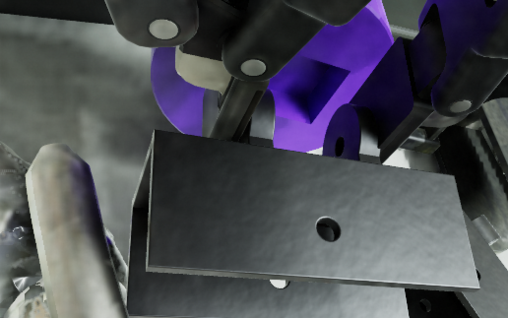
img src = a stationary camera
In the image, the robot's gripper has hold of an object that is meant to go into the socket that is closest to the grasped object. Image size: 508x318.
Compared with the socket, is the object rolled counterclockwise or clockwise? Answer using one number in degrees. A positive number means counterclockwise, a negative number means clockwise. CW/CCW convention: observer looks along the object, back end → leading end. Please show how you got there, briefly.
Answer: Across its leading end, its midline runs from (235, 92) to (355, 114)
Matched to the socket, that would run from (237, 88) to (351, 118)
So it's rolled about 6° counterclockwise
Final answer: 6
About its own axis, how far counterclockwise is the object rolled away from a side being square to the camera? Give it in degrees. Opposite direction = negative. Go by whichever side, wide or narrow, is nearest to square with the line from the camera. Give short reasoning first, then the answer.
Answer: Across its leading end, its midline runs from (235, 92) to (355, 114)
Square to the camera, that would run from (233, 109) to (361, 98)
So it's rolled about 24° clockwise
Final answer: -24
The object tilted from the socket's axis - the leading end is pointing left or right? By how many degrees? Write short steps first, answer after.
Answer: Leading end at (297, 104)
50 mm back along its center line: (311, 272)
If it were straight, that would be at (323, 263)
The difference has a component of 12.9 px left
At about 4.23 px/mm, that's 12.9 / 4.23 = 3.0 mm
Its back end leans asin(3.0 / 50) = 3° that way, so its leading end points right
Final answer: right, 3 degrees
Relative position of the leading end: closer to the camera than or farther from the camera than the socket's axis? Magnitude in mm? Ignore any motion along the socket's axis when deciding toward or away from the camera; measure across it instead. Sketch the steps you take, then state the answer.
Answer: Leading end at (297, 104), socket at (276, 84)
Gap along the axis ≈ 15.2 mm
Pushed straight in, it lands at (291, 65)
Its miss has a component of 16.3 px closer to the camera
Scale that way ≈ 2.42 px/mm
Offset = 16.3 / 2.42 = 6.7 mm
Final answer: closer, 6.7 mm
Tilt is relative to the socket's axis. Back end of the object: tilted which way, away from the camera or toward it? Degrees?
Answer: Away from the camera, 5°
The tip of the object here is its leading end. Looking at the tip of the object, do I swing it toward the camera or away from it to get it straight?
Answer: Away
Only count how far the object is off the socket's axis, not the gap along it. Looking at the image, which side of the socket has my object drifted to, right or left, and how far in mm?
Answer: Right, 5.1 mm
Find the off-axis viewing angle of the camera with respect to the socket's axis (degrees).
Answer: 46 degrees
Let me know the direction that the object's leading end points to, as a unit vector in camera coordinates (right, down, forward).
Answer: [-0.08, -0.88, 0.46]
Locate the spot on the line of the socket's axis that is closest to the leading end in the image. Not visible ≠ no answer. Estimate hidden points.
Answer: (282, 122)
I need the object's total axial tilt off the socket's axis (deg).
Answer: 6 degrees
